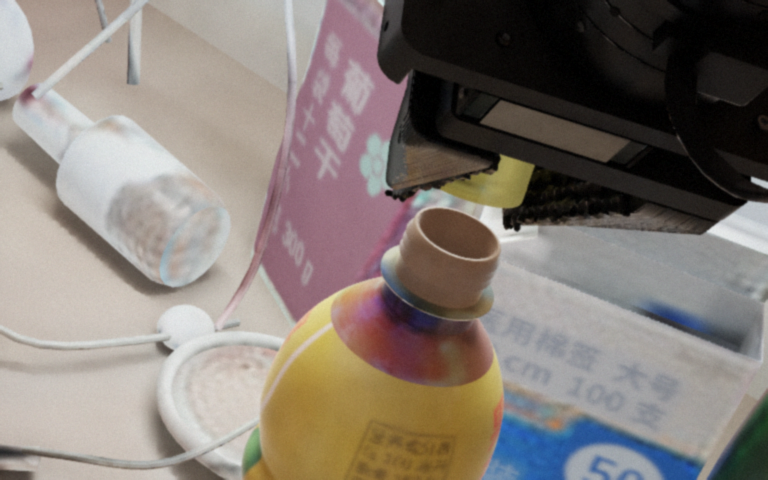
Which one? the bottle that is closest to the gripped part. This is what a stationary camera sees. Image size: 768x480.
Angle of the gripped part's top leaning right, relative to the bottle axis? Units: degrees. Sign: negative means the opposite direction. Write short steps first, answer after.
Leading end at (464, 182)
10 mm back along its center line: (478, 146)
If it were straight, that would be at (478, 149)
The difference has a component of 1.9 px left
At about 3.99 px/mm, that's 1.9 / 3.99 = 0.5 mm
Its top leans asin(0.5 / 10) = 3° that way, so its leading end points right
So: -3
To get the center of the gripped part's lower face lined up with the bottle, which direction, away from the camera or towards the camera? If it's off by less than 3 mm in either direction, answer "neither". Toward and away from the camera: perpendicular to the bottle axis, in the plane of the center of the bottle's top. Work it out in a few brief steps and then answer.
Leading end at (464, 182), bottle at (458, 233)
Gap along the axis ≈ 24.3 mm
Pushed straight on, it lands at (432, 258)
Its miss has a component of 32.2 px towards the camera
Scale that way ≈ 1.91 px/mm
Offset = 32.2 / 1.91 = 16.9 mm
So: Away
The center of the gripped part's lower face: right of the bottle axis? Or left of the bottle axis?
Left
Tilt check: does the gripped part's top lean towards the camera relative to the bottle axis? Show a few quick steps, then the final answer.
Leading end at (464, 182)
10 mm back along its center line: (478, 146)
If it were straight, that would be at (478, 149)
The difference has a component of 3.8 px away from the camera
At about 1.81 px/mm, that's 3.8 / 1.81 = 2.1 mm
Its top leans asin(2.1 / 10) = 12° that way, so its leading end points towards the camera
So: No
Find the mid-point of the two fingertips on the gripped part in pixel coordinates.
(450, 184)
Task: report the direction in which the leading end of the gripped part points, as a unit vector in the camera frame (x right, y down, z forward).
[-0.32, 0.89, 0.32]
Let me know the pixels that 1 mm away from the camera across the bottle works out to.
1.9
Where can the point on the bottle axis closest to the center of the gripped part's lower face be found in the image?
(490, 160)
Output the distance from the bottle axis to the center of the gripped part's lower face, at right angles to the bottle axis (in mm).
17.2 mm
